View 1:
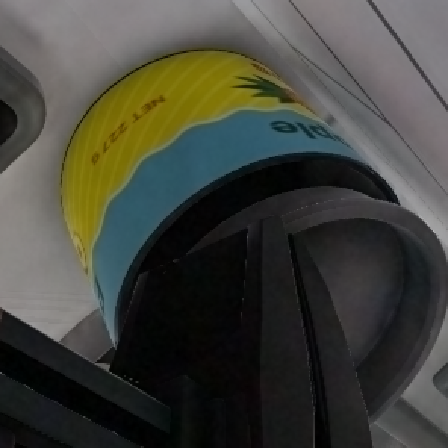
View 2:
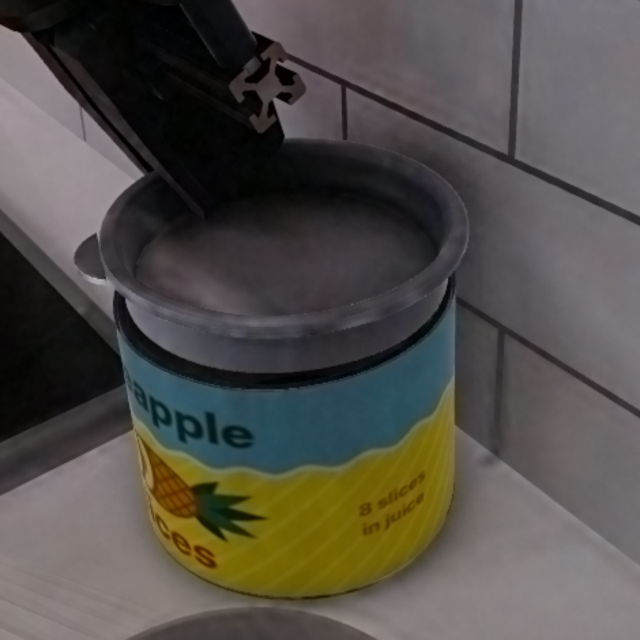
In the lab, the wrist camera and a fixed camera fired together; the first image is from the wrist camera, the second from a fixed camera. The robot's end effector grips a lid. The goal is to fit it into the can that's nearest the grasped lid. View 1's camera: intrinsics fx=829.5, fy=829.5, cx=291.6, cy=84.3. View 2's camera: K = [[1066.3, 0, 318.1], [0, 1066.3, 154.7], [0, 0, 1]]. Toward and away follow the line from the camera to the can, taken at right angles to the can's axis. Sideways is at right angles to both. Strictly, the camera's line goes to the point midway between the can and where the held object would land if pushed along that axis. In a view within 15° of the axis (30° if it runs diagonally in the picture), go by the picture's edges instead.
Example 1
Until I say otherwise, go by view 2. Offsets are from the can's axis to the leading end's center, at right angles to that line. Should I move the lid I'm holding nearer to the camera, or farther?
I should move it farther.
